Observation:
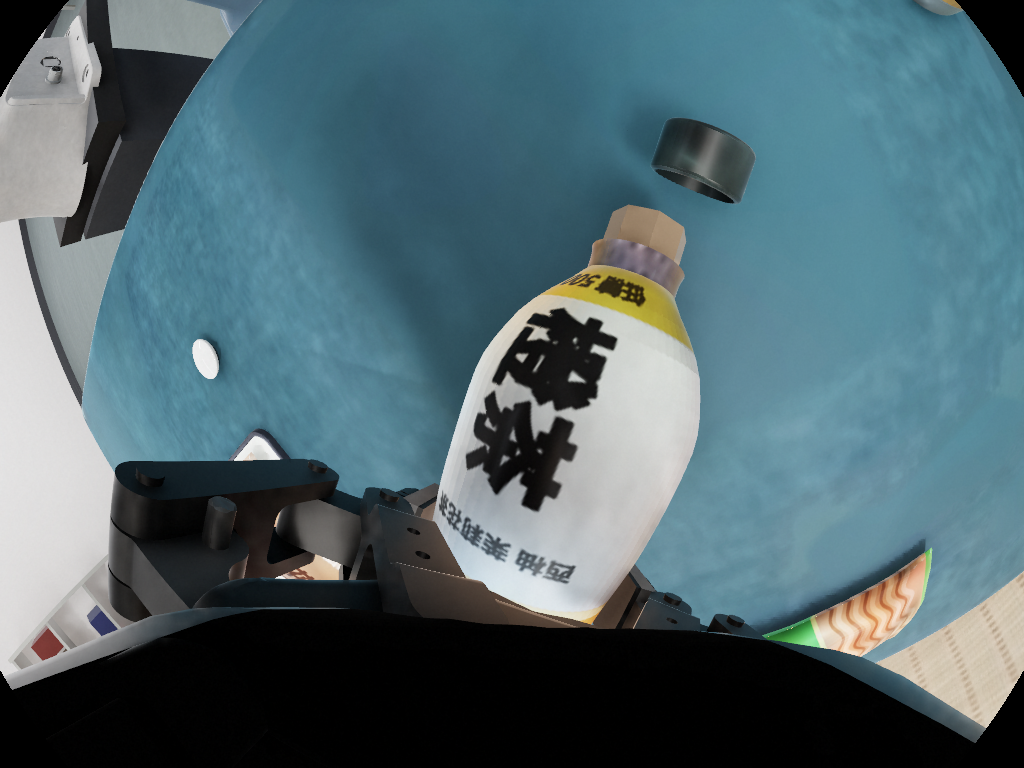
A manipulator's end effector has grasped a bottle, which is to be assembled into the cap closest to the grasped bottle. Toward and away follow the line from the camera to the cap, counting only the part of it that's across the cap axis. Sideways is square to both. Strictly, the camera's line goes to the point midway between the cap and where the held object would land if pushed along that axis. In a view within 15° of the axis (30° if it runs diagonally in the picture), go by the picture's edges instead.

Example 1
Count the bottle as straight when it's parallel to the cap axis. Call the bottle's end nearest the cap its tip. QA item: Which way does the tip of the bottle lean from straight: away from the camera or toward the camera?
The tip leans 25° away from the camera.
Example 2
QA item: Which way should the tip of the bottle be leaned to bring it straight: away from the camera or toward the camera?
The tip should be leaned 25° toward the camera.
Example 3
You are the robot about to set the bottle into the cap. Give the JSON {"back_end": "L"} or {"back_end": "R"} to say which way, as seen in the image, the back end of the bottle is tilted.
{"back_end": "R"}
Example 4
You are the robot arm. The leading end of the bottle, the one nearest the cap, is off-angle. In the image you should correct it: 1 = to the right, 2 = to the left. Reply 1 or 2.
1
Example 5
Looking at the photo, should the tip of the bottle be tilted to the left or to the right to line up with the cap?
To the right.
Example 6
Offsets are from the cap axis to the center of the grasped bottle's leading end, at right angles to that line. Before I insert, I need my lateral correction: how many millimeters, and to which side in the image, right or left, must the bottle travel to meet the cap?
8.7 mm, right
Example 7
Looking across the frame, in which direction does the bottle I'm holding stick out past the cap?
To the left.
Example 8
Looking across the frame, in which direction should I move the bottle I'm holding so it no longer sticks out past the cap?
To the right.
